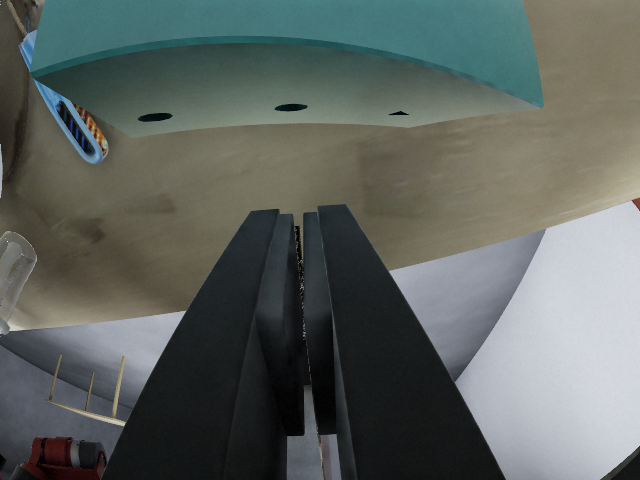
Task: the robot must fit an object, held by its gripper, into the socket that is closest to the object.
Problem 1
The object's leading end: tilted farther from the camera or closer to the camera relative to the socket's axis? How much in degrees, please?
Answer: 5° closer

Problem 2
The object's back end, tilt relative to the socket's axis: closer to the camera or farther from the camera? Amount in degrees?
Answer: 5° farther

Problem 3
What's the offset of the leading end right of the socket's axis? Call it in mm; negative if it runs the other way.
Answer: 0

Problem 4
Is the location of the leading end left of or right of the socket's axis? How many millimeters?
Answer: 0 mm

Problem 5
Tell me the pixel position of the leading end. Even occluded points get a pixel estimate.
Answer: (297, 225)

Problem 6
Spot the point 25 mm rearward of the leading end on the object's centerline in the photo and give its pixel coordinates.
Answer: (306, 319)

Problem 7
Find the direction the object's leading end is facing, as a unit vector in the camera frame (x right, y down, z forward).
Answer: [-0.06, -0.94, -0.32]

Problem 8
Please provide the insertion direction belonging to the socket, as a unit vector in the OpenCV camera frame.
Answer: [-0.06, -0.97, -0.23]

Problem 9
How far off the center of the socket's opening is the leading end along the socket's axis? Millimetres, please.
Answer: 26 mm

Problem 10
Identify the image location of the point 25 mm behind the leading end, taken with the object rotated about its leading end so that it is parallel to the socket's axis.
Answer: (305, 323)

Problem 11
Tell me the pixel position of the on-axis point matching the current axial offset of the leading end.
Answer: (298, 225)

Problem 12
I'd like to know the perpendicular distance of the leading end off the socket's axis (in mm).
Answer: 0
